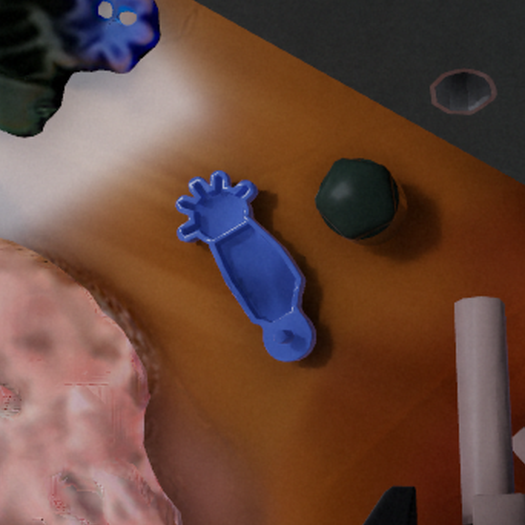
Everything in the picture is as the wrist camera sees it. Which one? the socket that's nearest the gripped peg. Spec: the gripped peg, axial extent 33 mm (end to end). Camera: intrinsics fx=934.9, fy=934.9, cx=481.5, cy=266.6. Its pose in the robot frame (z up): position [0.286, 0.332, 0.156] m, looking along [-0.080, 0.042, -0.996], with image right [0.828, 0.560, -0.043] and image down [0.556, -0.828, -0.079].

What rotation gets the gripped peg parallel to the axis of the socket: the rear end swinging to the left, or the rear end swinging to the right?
Right
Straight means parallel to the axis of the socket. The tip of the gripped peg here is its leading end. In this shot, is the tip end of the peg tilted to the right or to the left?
It's tilted to the right.
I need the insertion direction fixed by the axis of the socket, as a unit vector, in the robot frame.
[-0.57, 0.69, -0.45]
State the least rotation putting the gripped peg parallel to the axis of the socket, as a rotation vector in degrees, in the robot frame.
[-10, -7, 2]
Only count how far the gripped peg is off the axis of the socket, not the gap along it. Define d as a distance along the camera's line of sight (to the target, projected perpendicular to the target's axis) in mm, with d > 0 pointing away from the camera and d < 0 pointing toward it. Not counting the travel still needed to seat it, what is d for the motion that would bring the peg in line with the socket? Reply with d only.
-2.7
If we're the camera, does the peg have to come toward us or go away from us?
toward us
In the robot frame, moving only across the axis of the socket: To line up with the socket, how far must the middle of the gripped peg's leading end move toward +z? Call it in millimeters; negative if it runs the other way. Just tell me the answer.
+2.4
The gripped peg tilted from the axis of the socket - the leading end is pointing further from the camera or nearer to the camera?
Nearer
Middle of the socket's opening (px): (462, 92)
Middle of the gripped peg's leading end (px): (479, 304)
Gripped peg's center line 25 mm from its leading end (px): (487, 510)
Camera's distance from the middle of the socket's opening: 13.3 cm
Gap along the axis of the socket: 32.5 mm
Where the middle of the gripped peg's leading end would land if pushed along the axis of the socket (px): (464, 105)
